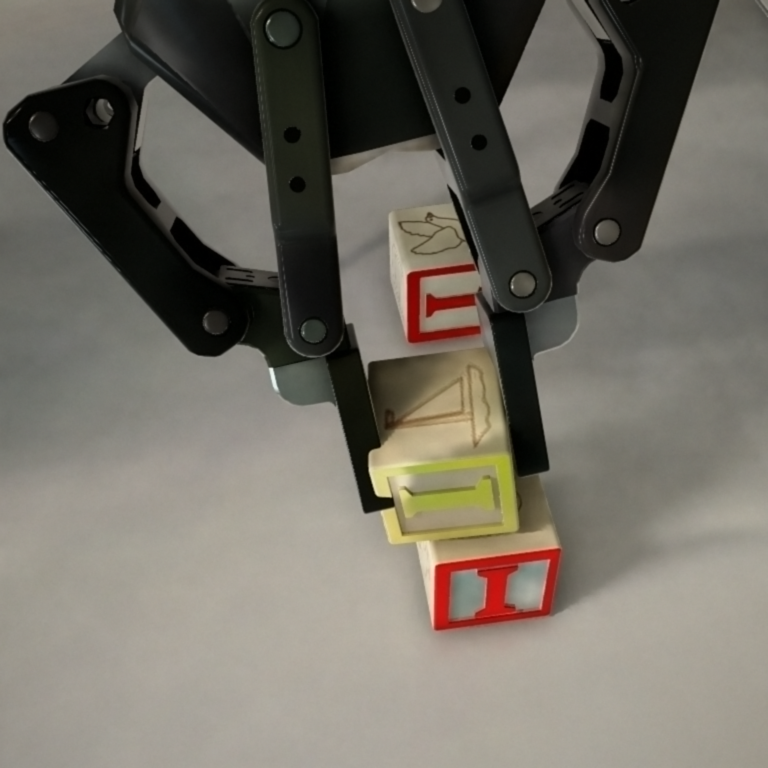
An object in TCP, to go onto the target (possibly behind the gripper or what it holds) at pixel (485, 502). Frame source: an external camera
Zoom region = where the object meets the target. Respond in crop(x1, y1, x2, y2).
crop(270, 290, 650, 670)
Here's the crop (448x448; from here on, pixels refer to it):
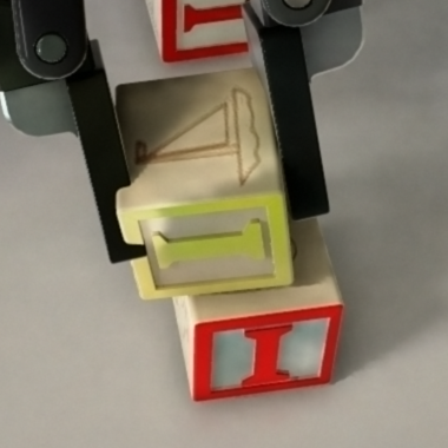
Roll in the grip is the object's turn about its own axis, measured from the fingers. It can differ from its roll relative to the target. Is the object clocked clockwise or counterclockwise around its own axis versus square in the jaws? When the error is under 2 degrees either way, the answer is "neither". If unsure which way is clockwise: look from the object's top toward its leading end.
clockwise
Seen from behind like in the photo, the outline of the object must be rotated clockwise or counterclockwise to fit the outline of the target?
counterclockwise
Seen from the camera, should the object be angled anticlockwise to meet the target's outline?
Yes
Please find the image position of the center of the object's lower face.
(212, 228)
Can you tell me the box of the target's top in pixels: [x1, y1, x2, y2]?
[167, 182, 346, 325]
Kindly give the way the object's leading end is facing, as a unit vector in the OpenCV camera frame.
[0.16, 0.66, 0.74]
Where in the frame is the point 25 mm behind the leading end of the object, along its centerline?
(197, 149)
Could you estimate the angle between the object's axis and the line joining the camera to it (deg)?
36.2 degrees
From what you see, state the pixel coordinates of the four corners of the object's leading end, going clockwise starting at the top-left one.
(137, 176), (278, 160), (294, 285), (140, 301)
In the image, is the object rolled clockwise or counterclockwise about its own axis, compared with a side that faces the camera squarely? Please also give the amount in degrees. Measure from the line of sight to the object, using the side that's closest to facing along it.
clockwise, 4.9 degrees
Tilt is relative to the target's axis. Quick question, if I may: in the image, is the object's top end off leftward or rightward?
It is off 7.3° leftward.
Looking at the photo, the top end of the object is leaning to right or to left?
left
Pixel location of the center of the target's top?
(253, 250)
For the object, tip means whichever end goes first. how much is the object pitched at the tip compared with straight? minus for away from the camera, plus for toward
-2.4°
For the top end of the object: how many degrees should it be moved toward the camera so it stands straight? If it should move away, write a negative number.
-2.4°
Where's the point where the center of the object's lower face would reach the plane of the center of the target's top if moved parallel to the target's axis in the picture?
(211, 235)
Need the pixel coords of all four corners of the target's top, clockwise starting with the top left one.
(167, 200), (308, 182), (346, 304), (193, 325)
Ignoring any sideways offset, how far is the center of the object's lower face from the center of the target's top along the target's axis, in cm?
0.23 cm
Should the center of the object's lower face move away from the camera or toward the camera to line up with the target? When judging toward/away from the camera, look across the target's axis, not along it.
toward
